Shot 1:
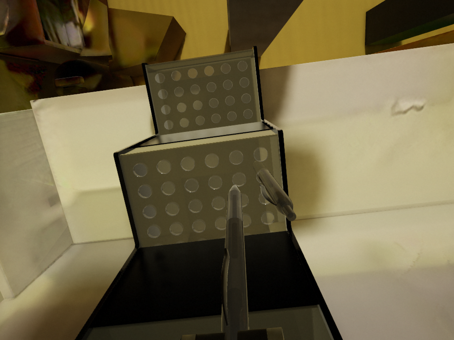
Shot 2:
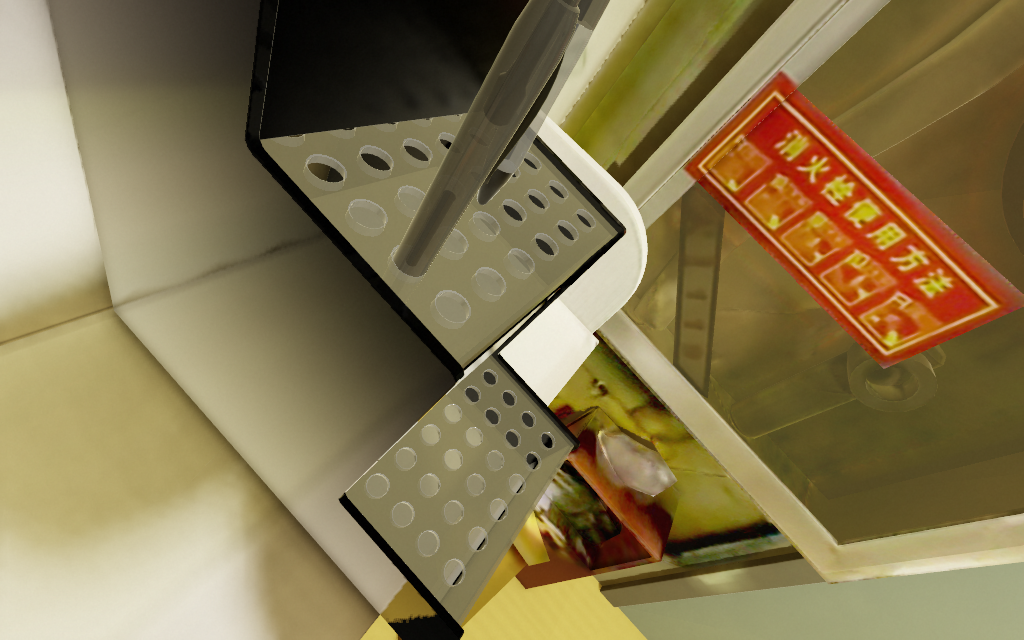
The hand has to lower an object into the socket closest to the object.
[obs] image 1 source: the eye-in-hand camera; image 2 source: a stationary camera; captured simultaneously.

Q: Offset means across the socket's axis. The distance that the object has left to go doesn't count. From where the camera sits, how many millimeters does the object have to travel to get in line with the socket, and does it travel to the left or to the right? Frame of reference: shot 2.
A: 1.3 mm, to the left
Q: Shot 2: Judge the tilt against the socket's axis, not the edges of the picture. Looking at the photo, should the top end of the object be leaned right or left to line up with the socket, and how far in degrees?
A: Right, 5°
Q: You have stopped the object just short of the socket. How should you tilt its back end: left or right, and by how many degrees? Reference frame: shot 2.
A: Right, 5°
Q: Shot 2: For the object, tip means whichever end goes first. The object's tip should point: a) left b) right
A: a
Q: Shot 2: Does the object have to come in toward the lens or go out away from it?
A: in
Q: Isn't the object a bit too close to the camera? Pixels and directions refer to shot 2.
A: No
